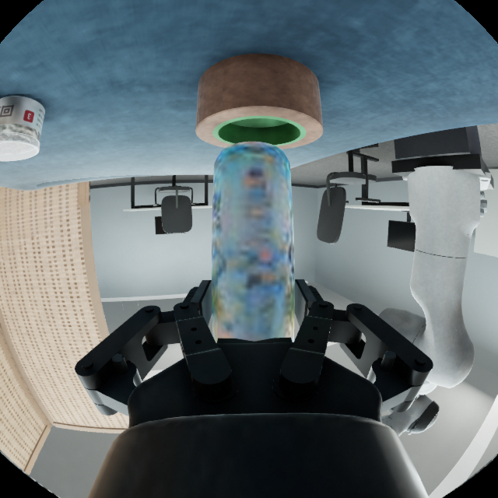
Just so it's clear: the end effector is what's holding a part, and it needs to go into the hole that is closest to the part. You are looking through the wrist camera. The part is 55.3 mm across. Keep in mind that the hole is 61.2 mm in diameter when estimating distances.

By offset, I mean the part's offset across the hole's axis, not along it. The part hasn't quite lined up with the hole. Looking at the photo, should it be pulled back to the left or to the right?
It should be pulled back to the right.
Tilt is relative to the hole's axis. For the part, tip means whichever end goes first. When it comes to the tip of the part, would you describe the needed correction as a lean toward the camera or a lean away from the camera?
Toward
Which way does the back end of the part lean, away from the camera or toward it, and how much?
Toward the camera, 15 degrees.
